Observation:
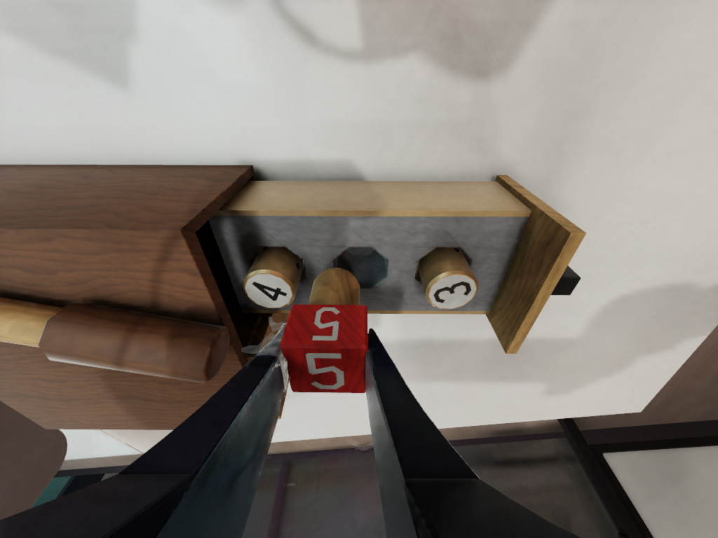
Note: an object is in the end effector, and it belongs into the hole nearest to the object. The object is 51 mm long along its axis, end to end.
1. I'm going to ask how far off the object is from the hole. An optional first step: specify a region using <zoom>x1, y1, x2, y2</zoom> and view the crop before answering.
<zoom>240, 220, 420, 400</zoom>
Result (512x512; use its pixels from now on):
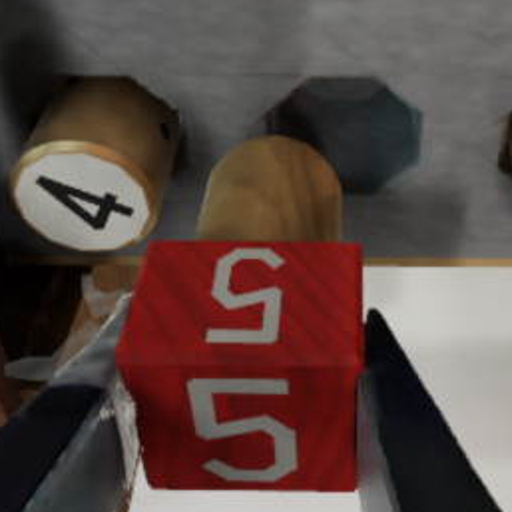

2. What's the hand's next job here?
Move the object 12 mm to the right and 4 mm toward the viewer. Then push it straight in.
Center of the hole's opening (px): [343, 141]
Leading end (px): [276, 181]
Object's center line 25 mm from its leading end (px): [263, 283]
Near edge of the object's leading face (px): [277, 132]
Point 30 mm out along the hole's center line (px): [343, 256]
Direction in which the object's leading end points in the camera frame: [0.01, -0.59, 0.80]
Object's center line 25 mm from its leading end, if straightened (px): [265, 284]
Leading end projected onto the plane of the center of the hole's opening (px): [279, 156]
